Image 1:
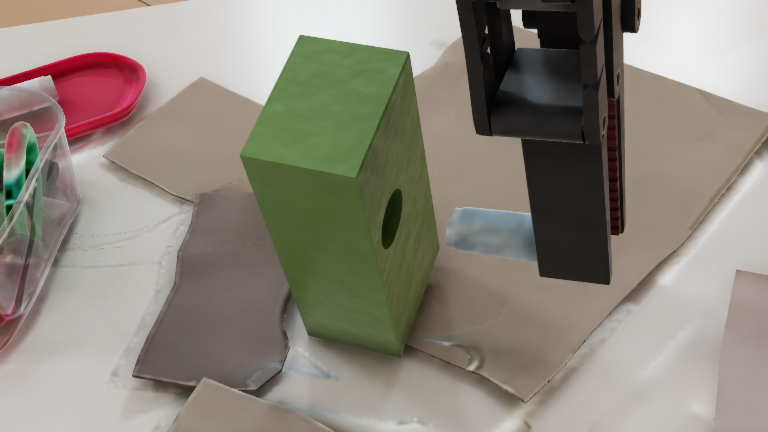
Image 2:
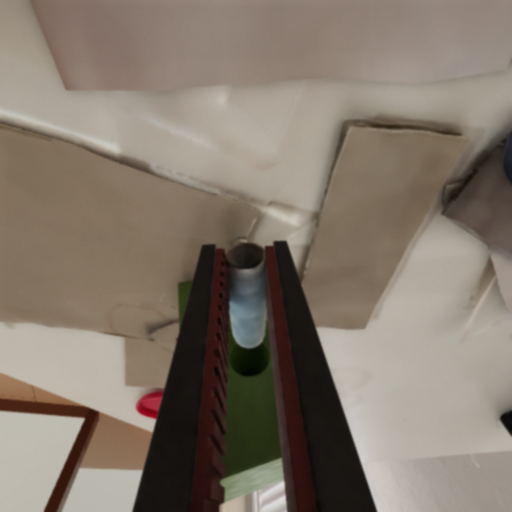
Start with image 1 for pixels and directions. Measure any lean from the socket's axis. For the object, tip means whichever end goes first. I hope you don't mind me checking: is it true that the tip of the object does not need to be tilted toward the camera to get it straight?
No

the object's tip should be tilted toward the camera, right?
yes

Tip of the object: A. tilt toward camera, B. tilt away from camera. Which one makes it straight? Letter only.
A

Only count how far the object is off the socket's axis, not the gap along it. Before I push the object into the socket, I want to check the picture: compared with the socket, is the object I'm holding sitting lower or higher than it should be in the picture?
higher

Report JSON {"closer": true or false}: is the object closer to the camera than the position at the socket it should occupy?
{"closer": true}

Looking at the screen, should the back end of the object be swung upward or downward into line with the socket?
downward

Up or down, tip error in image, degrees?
Down 4°
